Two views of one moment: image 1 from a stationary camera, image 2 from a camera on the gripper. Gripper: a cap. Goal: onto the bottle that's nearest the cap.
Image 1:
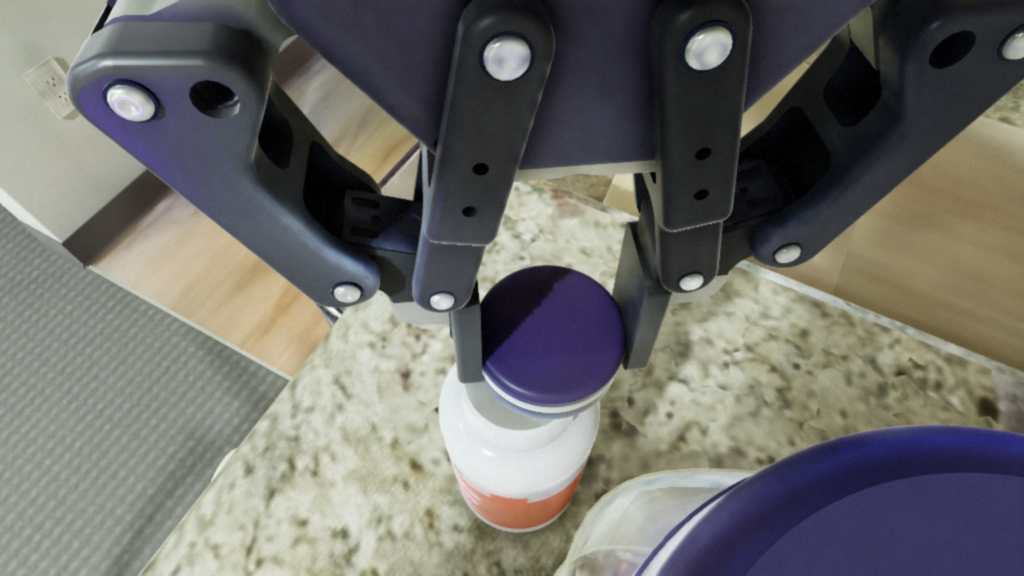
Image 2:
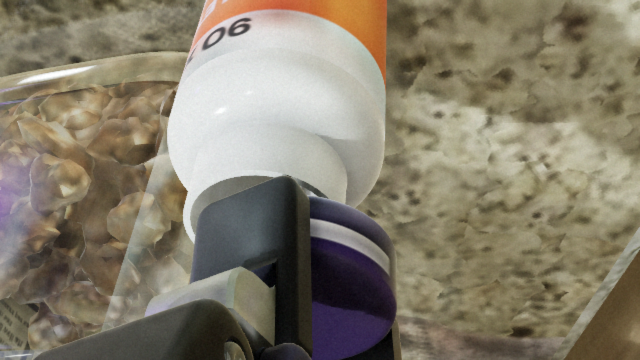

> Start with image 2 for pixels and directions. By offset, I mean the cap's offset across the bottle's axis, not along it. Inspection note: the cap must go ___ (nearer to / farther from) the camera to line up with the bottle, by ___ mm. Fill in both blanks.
Nearer to, 4 mm

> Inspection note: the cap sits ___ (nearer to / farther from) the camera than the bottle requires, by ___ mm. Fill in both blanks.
Farther from, 4 mm

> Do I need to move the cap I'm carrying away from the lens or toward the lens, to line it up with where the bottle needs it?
I need to move it toward the lens.

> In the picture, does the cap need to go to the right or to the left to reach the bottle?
It needs to go to the left.

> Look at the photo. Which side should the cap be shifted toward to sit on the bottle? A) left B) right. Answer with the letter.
A

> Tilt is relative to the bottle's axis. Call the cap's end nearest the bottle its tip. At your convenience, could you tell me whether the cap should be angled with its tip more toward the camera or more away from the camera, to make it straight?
Away
